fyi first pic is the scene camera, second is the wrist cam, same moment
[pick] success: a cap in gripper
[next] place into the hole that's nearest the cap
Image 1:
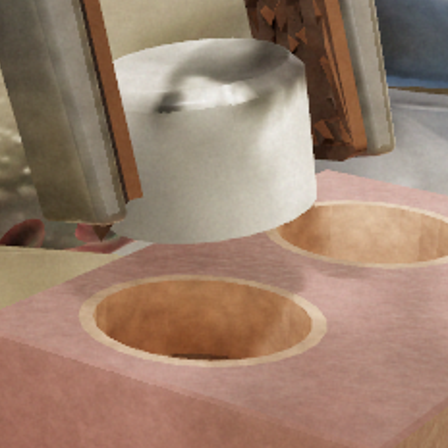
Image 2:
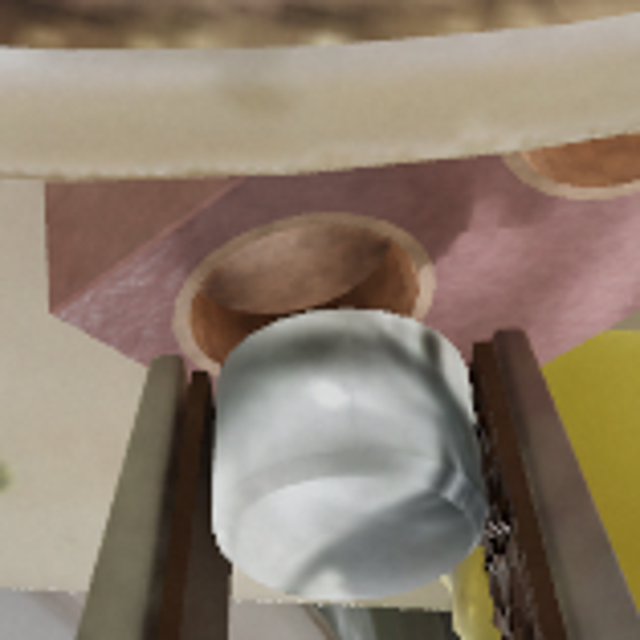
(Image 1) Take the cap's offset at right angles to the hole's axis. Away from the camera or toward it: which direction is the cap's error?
Away from the camera.
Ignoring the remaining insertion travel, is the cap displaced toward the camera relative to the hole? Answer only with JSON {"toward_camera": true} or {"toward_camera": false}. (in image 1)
{"toward_camera": false}
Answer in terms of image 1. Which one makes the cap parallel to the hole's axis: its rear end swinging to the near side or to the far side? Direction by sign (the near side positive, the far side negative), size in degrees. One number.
-3
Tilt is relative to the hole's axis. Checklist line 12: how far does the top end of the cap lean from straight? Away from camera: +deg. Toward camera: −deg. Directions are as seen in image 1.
-3°
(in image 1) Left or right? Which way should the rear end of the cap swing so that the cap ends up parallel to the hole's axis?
Right
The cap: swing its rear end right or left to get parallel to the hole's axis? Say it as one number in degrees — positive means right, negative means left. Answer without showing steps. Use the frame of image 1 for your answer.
+9
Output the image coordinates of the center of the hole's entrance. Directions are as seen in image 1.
(202, 317)
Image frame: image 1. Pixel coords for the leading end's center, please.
(209, 203)
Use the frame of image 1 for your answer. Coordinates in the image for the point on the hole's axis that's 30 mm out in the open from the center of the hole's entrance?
(212, 110)
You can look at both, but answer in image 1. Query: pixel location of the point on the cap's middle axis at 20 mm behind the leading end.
(192, 64)
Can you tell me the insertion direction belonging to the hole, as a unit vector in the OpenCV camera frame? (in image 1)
[-0.04, 0.94, 0.34]
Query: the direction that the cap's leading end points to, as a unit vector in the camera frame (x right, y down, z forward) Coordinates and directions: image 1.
[0.12, 0.92, 0.38]
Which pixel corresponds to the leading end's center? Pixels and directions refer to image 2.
(341, 389)
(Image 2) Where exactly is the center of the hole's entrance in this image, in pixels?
(305, 307)
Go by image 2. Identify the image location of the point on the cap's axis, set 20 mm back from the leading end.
(350, 544)
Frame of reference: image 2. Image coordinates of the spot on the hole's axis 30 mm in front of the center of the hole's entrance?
(356, 511)
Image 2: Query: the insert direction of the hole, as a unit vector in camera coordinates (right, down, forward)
[-0.17, -0.70, 0.69]
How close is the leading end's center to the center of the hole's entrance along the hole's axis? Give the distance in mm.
16 mm
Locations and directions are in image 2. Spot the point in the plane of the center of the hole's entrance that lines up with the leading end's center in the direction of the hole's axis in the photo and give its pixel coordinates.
(315, 290)
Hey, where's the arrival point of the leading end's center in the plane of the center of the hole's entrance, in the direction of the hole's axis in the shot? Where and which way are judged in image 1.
(204, 308)
